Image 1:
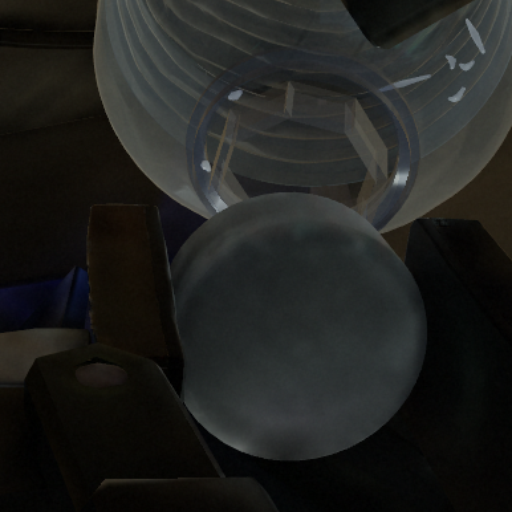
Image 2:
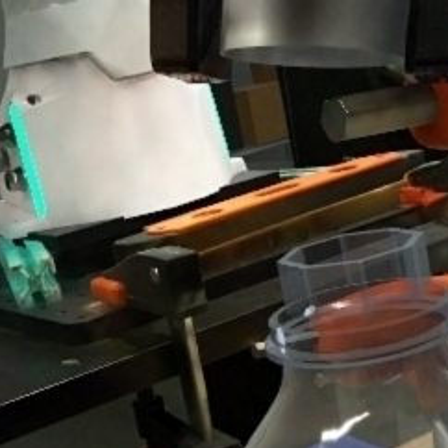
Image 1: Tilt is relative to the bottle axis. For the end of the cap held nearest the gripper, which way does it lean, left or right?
right
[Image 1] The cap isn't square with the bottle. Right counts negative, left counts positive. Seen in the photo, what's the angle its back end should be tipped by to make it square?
12°
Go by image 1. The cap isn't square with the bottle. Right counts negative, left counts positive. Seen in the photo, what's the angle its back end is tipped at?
-12°
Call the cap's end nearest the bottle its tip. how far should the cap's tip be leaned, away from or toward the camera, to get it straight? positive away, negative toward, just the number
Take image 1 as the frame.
-10°
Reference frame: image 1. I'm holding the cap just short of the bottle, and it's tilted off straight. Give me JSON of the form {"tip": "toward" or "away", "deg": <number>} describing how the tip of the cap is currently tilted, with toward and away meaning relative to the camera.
{"tip": "away", "deg": 10}
